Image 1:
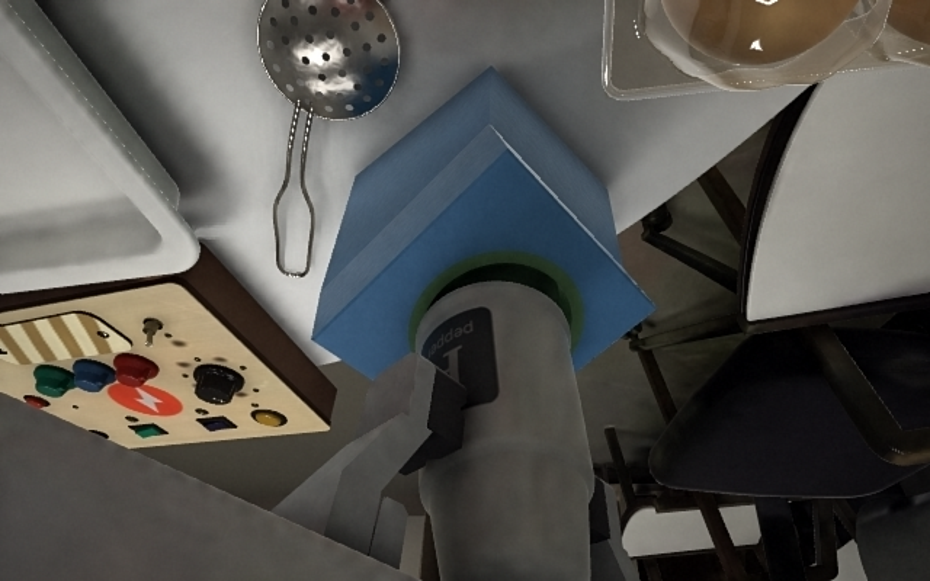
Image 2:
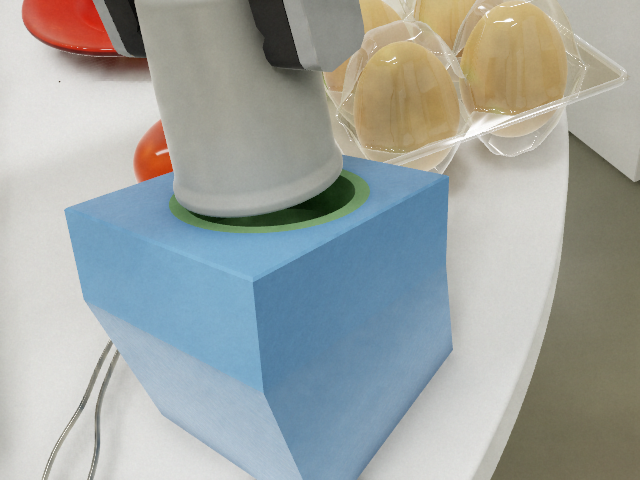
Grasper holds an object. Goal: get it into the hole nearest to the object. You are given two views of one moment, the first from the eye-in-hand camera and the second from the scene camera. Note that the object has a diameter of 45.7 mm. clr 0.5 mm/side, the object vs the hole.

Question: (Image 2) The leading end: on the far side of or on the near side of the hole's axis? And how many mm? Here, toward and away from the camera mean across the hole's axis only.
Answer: near side, 0.5 mm

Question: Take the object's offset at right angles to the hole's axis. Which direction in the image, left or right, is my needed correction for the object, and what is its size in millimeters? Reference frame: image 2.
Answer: Right, 2.5 mm

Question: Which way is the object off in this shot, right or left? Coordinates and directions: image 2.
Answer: It's off to the left.

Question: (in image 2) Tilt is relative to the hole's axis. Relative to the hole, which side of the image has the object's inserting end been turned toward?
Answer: Right

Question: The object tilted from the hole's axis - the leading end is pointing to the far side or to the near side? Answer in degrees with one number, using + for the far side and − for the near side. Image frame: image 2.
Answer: 6
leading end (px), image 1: (492, 342)
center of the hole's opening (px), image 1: (497, 331)
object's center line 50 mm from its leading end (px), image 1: (507, 492)
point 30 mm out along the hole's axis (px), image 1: (519, 396)
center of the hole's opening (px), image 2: (270, 193)
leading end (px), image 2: (259, 176)
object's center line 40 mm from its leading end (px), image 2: (227, 26)
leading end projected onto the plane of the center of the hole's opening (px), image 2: (260, 194)
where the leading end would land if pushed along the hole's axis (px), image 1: (489, 333)

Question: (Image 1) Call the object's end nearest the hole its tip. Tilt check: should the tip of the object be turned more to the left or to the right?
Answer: left

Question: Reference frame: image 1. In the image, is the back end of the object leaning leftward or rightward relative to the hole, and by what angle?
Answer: Leftward, 8°
